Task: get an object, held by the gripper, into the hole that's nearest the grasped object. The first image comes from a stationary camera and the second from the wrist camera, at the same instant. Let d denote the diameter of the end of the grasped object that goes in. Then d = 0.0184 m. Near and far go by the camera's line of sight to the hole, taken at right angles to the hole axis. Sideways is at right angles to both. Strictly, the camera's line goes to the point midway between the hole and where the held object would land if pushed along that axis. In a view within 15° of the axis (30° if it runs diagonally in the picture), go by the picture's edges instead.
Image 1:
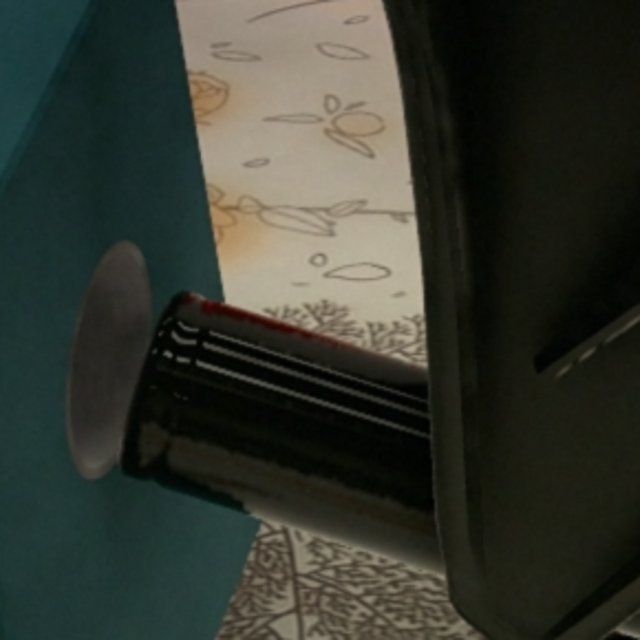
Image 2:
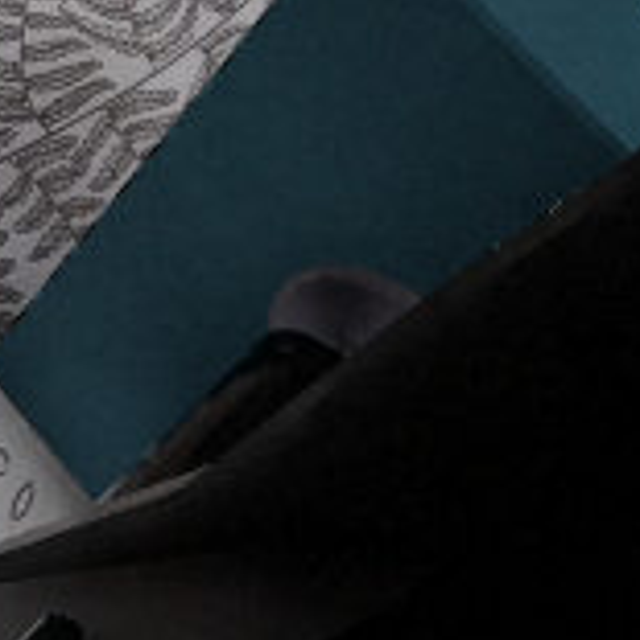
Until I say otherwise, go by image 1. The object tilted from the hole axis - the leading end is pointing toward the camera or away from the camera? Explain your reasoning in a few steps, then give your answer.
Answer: If it were straight, the object would be seen about 72° from end-on
It's seen about 84° from end-on
Its rear end leans 84 - 72 = 12° away from the camera, so its leading end points toward the camera
=> toward
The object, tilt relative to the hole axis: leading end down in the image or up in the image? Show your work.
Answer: Leading end at (144, 379)
20 mm back along its center line: (346, 444)
If it were straight, that would be at (347, 411)
The difference has a component of 32.2 px down in the image
At about 10.68 px/mm, that's 32.2 / 10.68 = 3.0 mm
Its rear end leans asin(3.0 / 20) = 9° that way, so its leading end points up in the image
=> up
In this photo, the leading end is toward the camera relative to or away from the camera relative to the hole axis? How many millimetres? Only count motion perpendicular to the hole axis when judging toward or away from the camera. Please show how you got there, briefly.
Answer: Image 1: leading end at (144, 379), hole at (109, 360)
Image 2: leading end at (342, 401), hole at (371, 373)
Let g be the gap along the axis, d the offset away from image 1's camera, and s the offset downward in image 1
s ≈ 1.3 mm
In image 1 it looks 3.5 mm out along the axis: 0.95 g + 0.32 d = 3.5
In image 2 it looks -0.3 mm across the axis (right is positive): 0.52 d - 0.85 s = -0.3
Solving: g = 3.2 mm, d = 1.5 mm
=> 1.5 mm away
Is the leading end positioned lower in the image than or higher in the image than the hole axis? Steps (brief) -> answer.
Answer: Leading end at (144, 379), hole at (109, 360)
Gap along the axis ≈ 3.2 mm
Pushed straight in, it lands at (112, 374)
Its miss has a component of 13.5 px down in the image
Scale that way ≈ 10.6 px/mm
Offset = 13.5 / 10.6 = 1.3 mm
=> lower
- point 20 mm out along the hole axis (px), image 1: (312, 392)
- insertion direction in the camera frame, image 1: [-0.96, -0.15, 0.23]
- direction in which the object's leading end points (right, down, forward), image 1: [-0.95, -0.30, 0.02]
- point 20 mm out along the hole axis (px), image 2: (249, 514)
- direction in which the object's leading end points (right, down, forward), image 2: [0.68, -0.55, 0.48]
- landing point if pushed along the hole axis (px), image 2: (359, 381)
